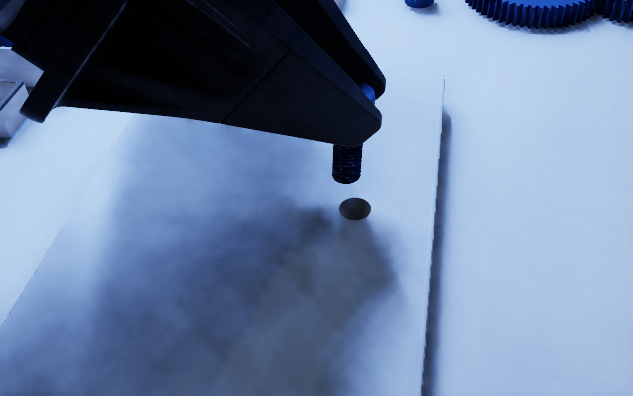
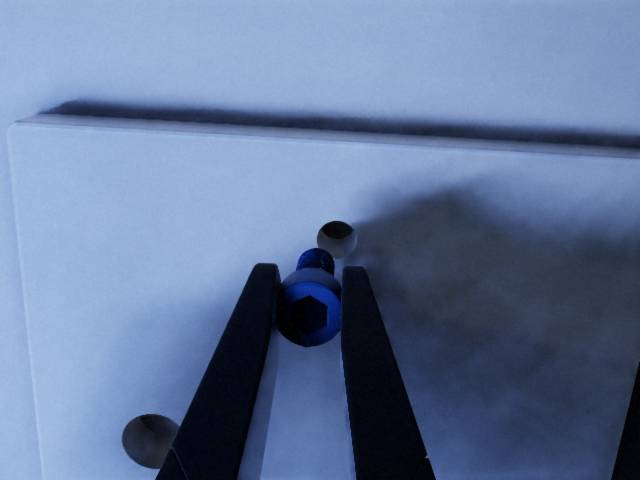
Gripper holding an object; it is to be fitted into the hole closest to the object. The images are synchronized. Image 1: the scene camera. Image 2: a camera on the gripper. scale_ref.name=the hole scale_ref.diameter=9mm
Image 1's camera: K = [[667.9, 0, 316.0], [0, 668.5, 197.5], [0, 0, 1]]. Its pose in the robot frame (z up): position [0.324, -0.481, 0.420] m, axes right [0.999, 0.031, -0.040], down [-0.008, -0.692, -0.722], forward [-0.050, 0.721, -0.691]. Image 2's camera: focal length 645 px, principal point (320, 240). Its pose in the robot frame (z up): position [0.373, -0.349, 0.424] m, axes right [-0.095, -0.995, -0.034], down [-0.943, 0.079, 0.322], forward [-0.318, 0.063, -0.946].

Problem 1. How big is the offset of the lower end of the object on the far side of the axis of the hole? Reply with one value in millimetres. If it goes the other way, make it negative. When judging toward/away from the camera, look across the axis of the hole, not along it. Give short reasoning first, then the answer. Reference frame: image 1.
Image 1: leading end at (346, 175), hole at (355, 208)
Image 2: leading end at (316, 264), hole at (336, 240)
Let g be the gap along the axis, d the offset away from image 1's camera, and s the offset to the right in image 1
s ≈ -2.4 mm
In image 1 it looks 9.4 mm out along the axis: 0.71 g + 0.7 d + 0.01 s = 9.4
In image 2 it looks -4.4 mm across the axis (right is positive): -0.99 d - 0.11 s = -4.4
Solving: g = 8.6 mm, d = 4.7 mm
Answer: +4.7
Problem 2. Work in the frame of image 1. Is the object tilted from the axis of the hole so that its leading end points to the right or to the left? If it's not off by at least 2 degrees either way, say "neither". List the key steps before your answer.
Leading end at (346, 175)
10 mm back along its center line: (347, 148)
If it were straight, that would be at (346, 148)
The difference has a component of 1.8 px to the right
At about 3.64 px/mm, that's 1.8 / 3.64 = 0.5 mm
Its back end leans asin(0.5 / 10) = 3° that way, so its leading end points to the left
Answer: left
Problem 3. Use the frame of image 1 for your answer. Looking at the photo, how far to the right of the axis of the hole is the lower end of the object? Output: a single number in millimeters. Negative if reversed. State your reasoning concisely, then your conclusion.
Leading end at (346, 175), hole at (355, 208)
Gap along the axis ≈ 8.6 mm
Pushed straight in, it lands at (346, 197)
Its miss has a component of 8.4 px to the left
Scale that way ≈ 3.43 px/mm
Offset = 8.4 / 3.43 = 2.4 mm
Answer: -2.4
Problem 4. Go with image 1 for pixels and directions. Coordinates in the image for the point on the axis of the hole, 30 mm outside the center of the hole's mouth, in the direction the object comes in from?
(355, 125)
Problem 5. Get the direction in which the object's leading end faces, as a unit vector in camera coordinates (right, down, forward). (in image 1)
[-0.01, 0.72, 0.69]
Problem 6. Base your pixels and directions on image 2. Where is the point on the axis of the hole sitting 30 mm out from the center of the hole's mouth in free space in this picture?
(335, 292)
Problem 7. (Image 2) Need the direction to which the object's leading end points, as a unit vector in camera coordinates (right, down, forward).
[0.04, -0.28, 0.96]
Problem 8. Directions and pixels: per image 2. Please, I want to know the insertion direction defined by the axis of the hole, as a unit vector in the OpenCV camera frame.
[0.03, -0.32, 0.95]
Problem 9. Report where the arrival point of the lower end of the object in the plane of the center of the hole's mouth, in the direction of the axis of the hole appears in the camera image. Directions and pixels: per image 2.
(317, 251)
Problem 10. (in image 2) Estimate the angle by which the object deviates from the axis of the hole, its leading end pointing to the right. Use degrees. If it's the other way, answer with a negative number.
+1
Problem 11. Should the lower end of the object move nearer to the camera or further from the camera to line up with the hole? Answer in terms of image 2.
nearer
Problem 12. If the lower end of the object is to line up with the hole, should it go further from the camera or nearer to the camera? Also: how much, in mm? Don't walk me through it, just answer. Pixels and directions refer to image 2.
3.1 mm nearer
